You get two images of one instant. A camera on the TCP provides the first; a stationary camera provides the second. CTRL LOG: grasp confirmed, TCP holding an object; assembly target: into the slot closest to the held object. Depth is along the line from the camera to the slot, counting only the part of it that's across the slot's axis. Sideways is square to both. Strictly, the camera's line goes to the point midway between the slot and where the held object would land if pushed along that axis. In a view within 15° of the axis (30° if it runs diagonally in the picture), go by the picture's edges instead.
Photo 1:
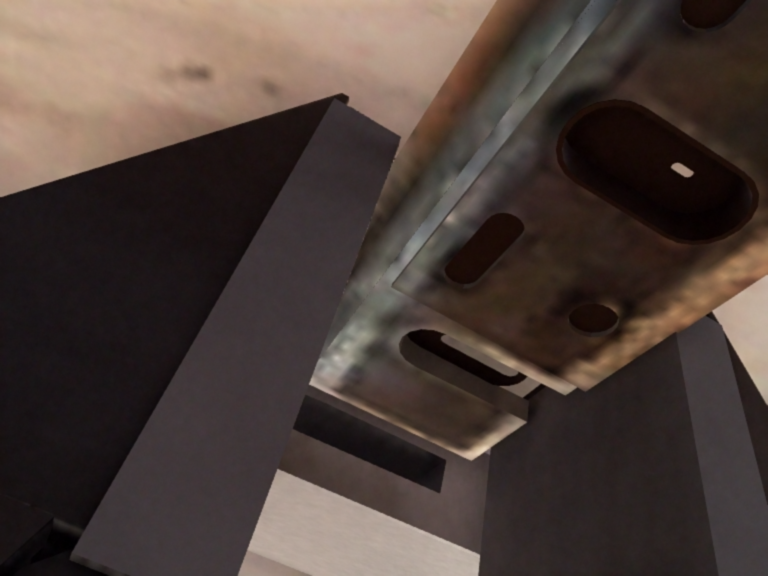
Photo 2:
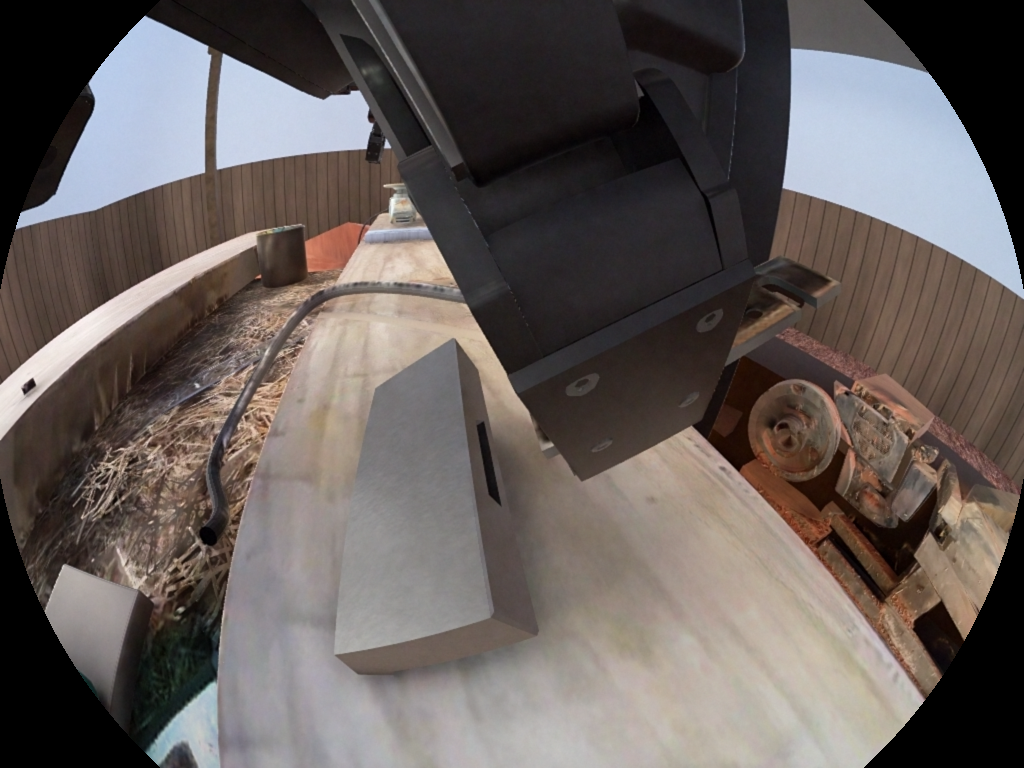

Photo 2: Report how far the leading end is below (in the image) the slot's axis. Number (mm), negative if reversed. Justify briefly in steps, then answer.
Leading end at (530, 414), slot at (486, 453)
Gap along the axis ≈ 13.1 mm
Pushed straight in, it lands at (480, 442)
Its miss has a component of 12.4 px up in the image
Scale that way ≈ 4.44 px/mm
Offset = 12.4 / 4.44 = 2.8 mm
So: -2.8
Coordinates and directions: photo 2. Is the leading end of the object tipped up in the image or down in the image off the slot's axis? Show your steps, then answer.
Leading end at (530, 414)
50 mm back along its center line: (721, 314)
If it were straight, that would be at (716, 304)
The difference has a component of 10.7 px down in the image
At about 4.33 px/mm, that's 10.7 / 4.33 = 2.5 mm
Its rear end leans asin(2.5 / 50) = 3° that way, so its leading end points up in the image
So: up
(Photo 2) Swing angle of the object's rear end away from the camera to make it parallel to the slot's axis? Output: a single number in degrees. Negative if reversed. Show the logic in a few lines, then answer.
Leading end at (530, 414)
50 mm back along its center line: (721, 314)
If it were straight, that would be at (716, 304)
The difference has a component of 0.9 px away from the camera
At about 1.89 px/mm, that's 0.9 / 1.89 = 0.5 mm
Its rear end leans asin(0.5 / 50) = 1° that way, so its leading end points towards the camera
So: -1
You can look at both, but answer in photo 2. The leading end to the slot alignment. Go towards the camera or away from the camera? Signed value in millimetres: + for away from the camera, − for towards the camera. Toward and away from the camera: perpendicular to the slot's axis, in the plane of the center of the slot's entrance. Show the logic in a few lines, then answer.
Photo 2: leading end at (530, 414), slot at (486, 453)
Photo 1: leading end at (376, 404), slot at (350, 433)
Let g be the gap along the axis, d the offset away from photo 2's camera, and s the offset downward in photo 2
s ≈ -2.8 mm
In photo 2 it looks 12.5 mm out along the axis: 0.96 g + 0.27 d = 12.5
In photo 1 it looks -0.4 mm across the axis (down is positive): -0.97 d + 0.24 s = -0.4
Solving: g = 13.1 mm, d = -0.3 mm
So: 0.3
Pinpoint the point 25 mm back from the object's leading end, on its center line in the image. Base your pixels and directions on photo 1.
(501, 279)
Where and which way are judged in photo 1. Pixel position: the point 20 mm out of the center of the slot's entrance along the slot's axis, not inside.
(418, 366)
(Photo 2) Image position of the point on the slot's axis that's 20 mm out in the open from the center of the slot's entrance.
(564, 409)
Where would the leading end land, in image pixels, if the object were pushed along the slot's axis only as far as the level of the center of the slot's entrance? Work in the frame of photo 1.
(335, 445)
